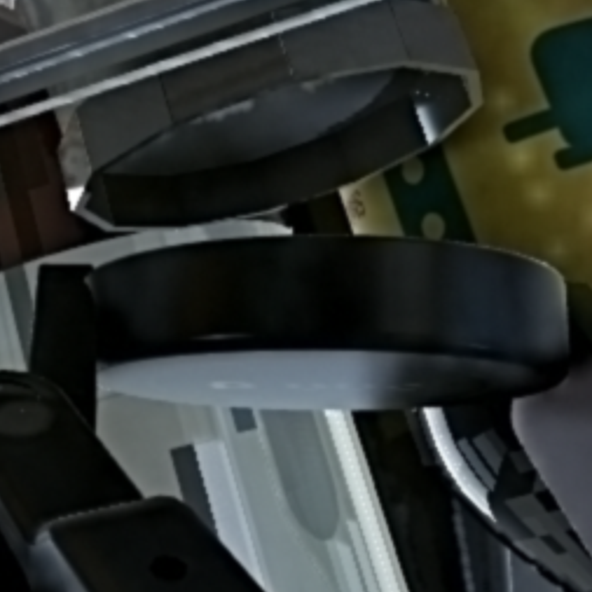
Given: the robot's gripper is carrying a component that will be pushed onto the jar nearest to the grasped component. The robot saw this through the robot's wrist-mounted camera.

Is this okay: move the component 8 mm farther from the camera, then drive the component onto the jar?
No. That move goes the wrong way. Swing the component's back end 15° right, pivoting on its leading end. Shift the component 8 mm closer to the camera. Then slide it straight on.
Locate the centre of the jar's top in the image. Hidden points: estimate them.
(278, 158)
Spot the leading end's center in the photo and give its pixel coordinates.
(314, 288)
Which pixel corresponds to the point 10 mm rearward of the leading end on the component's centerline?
(316, 369)
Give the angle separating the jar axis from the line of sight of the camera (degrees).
74
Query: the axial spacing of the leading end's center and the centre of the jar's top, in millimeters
15
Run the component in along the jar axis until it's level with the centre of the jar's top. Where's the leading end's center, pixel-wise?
(279, 176)
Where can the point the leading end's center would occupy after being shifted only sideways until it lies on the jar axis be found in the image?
(314, 276)
